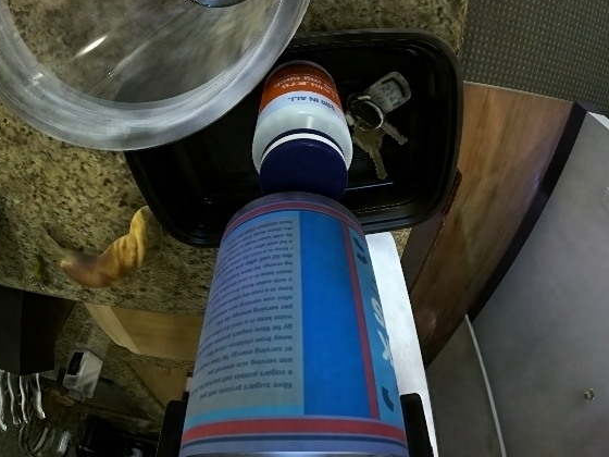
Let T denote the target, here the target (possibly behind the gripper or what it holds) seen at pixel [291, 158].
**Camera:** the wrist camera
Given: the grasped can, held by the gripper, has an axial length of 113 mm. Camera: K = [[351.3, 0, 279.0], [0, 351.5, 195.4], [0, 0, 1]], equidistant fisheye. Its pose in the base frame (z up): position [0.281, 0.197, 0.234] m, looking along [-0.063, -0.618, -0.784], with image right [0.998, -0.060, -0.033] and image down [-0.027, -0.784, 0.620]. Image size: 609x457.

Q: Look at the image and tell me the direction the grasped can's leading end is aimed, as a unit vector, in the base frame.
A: [-0.01, -0.06, -1.00]
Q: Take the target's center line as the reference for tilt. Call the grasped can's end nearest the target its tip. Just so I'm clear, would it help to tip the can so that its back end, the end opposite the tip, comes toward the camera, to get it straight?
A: No
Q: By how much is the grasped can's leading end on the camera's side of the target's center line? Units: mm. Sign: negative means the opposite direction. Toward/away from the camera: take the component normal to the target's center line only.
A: -8.8
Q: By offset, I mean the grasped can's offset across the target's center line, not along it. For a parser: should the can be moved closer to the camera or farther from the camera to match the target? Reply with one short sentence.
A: It should be moved closer to the camera.
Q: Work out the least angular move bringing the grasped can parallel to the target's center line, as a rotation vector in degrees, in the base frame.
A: [4, -1, 0]
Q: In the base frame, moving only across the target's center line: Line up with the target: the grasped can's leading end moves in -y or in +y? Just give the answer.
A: +y
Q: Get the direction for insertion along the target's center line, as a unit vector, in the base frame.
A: [0.00, 0.00, -1.00]
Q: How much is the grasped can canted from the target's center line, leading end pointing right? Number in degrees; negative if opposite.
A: -1
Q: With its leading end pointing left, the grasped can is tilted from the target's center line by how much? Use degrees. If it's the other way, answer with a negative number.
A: 1
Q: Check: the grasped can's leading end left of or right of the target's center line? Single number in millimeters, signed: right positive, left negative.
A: 1.2
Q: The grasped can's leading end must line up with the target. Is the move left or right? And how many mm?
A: 1.2 mm left
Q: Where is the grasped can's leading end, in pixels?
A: x=293, y=249
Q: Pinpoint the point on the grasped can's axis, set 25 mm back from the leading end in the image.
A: x=293, y=287
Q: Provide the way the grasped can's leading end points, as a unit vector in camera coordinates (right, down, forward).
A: [0.02, -0.57, 0.82]
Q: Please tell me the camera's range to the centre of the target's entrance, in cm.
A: 22.6 cm
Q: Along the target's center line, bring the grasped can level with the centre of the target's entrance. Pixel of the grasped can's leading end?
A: x=293, y=170
